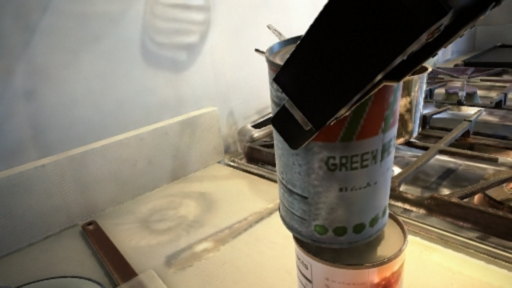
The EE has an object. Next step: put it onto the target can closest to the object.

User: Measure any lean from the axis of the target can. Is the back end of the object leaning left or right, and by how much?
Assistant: Right, 2°
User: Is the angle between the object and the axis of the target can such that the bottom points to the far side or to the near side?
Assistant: Far side
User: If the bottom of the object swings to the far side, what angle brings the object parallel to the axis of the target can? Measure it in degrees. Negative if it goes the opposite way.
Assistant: -10
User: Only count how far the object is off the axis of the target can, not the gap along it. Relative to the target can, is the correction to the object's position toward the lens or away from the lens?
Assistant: Toward the lens
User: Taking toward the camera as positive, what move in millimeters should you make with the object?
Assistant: 12 mm
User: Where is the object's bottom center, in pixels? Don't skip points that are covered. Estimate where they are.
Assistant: (331, 207)
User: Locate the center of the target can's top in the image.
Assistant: (347, 227)
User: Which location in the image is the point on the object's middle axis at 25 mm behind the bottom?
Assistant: (332, 179)
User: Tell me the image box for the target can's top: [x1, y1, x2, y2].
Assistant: [292, 199, 407, 265]
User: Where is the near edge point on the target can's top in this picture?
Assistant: (349, 266)
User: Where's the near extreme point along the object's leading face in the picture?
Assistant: (331, 248)
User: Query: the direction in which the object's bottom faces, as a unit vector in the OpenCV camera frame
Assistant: [0.10, 0.86, 0.50]
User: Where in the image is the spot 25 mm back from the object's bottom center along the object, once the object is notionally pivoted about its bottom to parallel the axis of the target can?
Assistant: (330, 175)
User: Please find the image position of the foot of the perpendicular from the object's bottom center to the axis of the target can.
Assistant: (347, 217)
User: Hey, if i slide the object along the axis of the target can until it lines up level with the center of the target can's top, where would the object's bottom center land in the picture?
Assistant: (332, 217)
